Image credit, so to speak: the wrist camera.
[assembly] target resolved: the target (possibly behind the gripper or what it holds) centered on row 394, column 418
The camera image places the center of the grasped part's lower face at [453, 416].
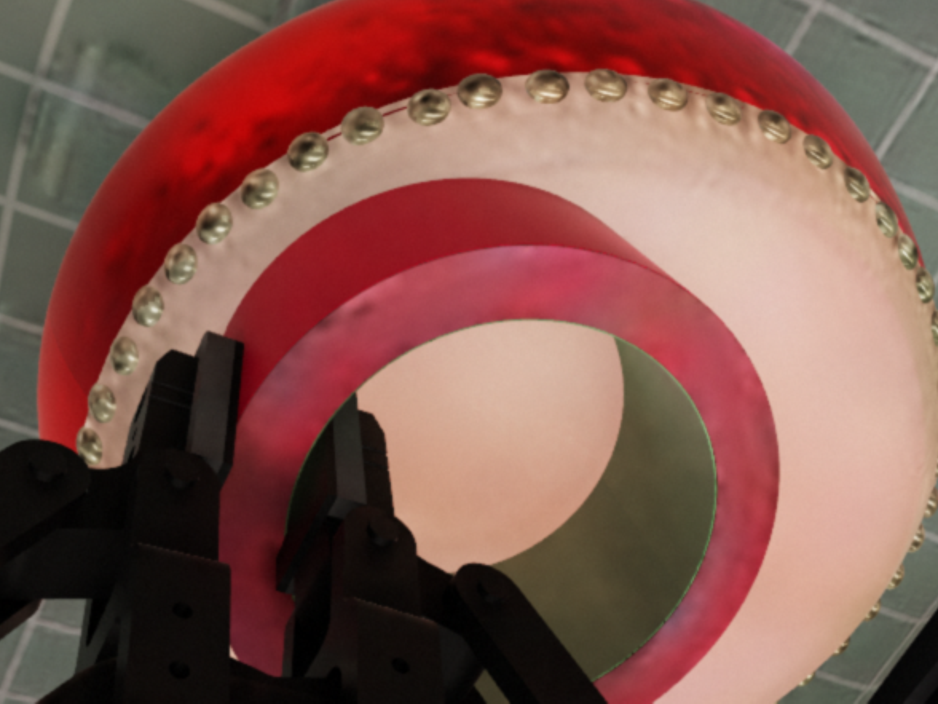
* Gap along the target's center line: 9.9 mm
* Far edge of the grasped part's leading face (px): [500, 612]
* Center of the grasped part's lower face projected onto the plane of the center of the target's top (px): [447, 392]
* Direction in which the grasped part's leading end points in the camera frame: [-0.19, -0.35, 0.92]

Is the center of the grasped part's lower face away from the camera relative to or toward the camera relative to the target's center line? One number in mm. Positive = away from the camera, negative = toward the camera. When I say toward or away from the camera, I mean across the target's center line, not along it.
1.2
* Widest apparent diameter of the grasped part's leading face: 483 px
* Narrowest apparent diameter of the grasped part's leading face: 432 px

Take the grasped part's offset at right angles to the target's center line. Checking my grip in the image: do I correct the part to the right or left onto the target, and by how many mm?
Left, 6.3 mm

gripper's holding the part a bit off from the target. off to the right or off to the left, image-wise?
to the right
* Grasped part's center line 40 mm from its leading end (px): [499, 512]

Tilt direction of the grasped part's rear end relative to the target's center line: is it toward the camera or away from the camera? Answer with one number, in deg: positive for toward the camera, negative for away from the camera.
6

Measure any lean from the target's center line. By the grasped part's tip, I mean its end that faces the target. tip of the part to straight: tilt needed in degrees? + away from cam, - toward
-6°

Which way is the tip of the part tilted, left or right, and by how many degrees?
Left, 5 degrees
